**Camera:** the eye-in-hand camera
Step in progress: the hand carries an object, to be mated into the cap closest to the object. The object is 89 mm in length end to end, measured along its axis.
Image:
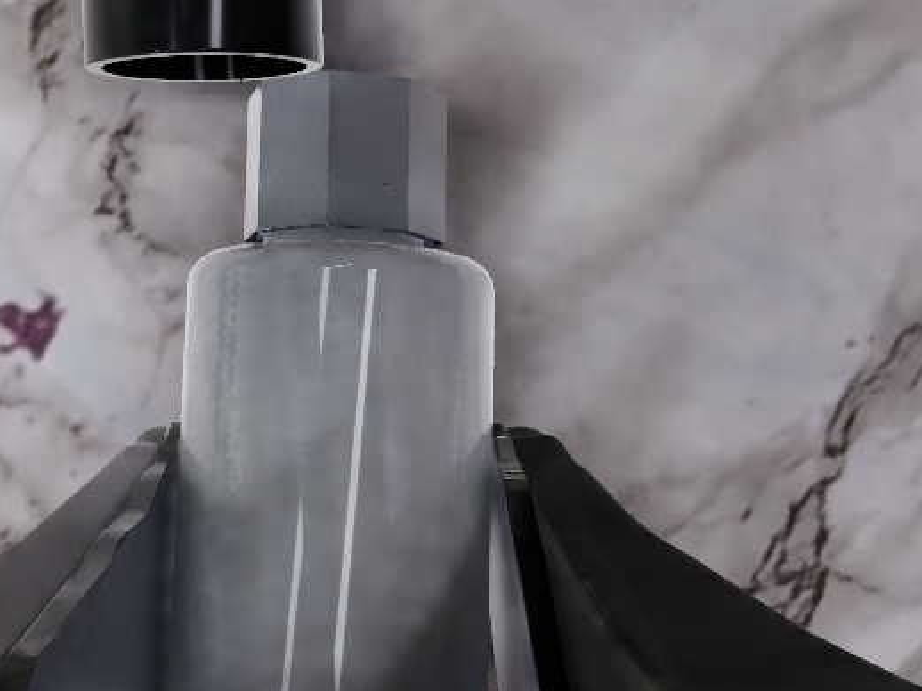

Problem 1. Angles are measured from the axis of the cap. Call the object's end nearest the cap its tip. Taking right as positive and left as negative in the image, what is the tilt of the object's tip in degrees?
4°
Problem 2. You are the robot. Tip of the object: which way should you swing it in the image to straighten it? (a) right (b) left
b
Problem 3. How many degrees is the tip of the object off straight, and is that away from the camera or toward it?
10°, away from the camera
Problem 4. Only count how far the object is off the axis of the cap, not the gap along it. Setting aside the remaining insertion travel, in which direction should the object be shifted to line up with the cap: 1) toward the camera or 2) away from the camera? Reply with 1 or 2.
2
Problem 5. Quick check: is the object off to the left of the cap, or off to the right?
It's off to the right.
